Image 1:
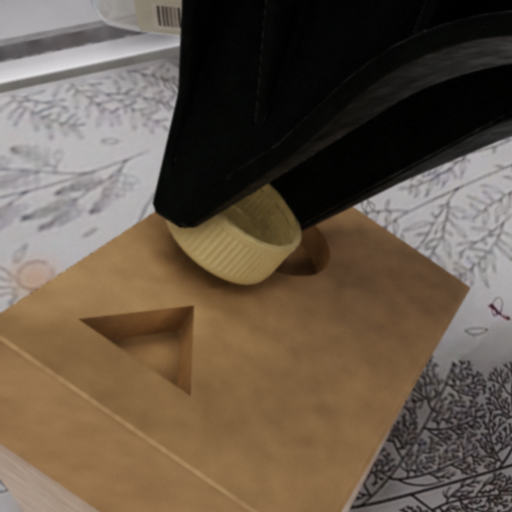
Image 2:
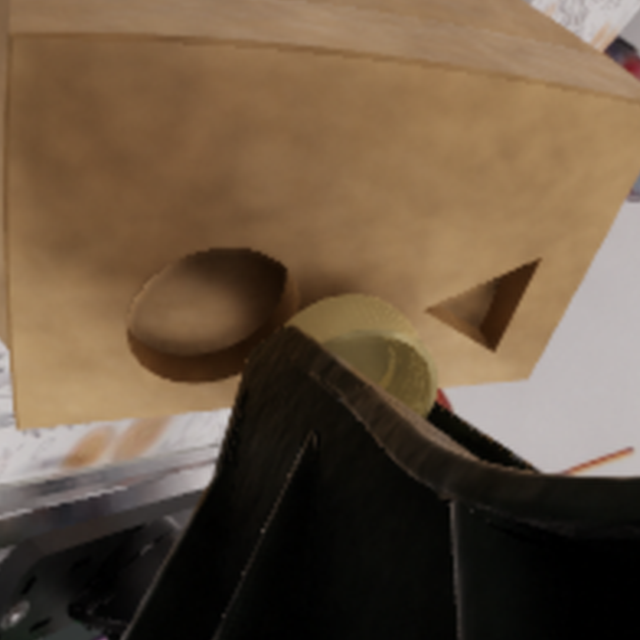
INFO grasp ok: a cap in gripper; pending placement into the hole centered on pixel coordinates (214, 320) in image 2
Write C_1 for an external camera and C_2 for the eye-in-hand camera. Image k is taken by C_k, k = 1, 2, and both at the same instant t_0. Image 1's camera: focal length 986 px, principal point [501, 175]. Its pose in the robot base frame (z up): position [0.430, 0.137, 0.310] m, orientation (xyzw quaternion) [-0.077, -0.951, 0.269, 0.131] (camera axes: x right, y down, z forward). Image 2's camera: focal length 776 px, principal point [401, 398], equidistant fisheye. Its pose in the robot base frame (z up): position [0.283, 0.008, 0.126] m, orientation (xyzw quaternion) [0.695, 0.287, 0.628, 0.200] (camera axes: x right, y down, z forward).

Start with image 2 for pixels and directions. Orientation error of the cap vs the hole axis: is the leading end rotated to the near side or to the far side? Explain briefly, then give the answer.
Leading end at [340, 358]
10 mm back along its center line: [354, 388]
If it were straight, that would be at [358, 395]
The difference has a component of 6.7 px to the near side
At about 3.31 px/mm, that's 6.7 / 3.31 = 2.0 mm
Its tail end leans asin(2.0 / 10) = 12° that way, so its leading end points to the far side
Final answer: Far side

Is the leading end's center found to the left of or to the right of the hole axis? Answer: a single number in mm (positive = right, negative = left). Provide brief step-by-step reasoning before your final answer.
Leading end at [340, 358], hole at [214, 320]
Gap along the axis ≈ 4.9 mm
Pushed straight in, it lands at [331, 340]
Its miss has a component of 99.8 px right
Scale that way ≈ 5.34 px/mm
Offset = 99.8 / 5.34 = 18.7 mm
Final answer: 18.7

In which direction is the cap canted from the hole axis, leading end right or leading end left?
Right

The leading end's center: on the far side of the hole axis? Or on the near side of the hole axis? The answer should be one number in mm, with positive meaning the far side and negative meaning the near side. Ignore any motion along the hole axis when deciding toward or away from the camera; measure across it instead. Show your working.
Image 2: leading end at [340, 358], hole at [214, 320]
Image 1: leading end at [216, 240], hole at [275, 233]
Let g be the gap along the axis, d the offset away from image 2's camera, and s the offset to the right in image 2
s ≈ 18.7 mm
In image 2 it looks 14.8 mm out along the axis: 0.69 g + 0.72 d - 0.07 s = 14.8
In image 1 it looks -8.3 mm out along the axis: 0.84 g - 0.16 d - 0.51 s = -8.3
Solving: g = 4.8 mm, d = 17.7 mm
Final answer: 17.7
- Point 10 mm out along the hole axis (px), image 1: [292, 205]
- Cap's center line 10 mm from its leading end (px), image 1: [241, 212]
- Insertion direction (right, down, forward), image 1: [-0.52, 0.76, 0.39]
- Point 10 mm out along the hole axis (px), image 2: [227, 358]
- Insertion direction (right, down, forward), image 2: [-0.39, -0.72, 0.58]
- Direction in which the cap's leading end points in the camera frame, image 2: [-0.32, -0.60, 0.73]
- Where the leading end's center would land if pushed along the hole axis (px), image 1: [208, 255]
